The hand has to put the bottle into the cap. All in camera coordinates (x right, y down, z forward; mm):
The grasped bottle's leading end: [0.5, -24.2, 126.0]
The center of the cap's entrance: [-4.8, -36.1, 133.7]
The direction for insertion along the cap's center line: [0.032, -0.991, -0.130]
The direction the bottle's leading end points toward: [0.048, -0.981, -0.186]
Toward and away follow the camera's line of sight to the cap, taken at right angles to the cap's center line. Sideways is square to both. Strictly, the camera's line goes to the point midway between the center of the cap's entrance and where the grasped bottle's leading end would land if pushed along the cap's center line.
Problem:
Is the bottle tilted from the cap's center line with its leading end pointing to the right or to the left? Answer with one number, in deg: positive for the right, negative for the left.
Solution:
1
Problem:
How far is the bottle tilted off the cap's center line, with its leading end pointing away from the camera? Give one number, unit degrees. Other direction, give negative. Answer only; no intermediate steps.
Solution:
-3
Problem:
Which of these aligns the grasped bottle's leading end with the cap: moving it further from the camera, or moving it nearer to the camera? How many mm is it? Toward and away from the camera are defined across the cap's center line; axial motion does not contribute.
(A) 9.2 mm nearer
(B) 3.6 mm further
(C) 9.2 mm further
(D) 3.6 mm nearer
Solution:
C
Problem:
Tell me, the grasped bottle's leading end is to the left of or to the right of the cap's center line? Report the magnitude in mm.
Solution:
right, 5.4 mm
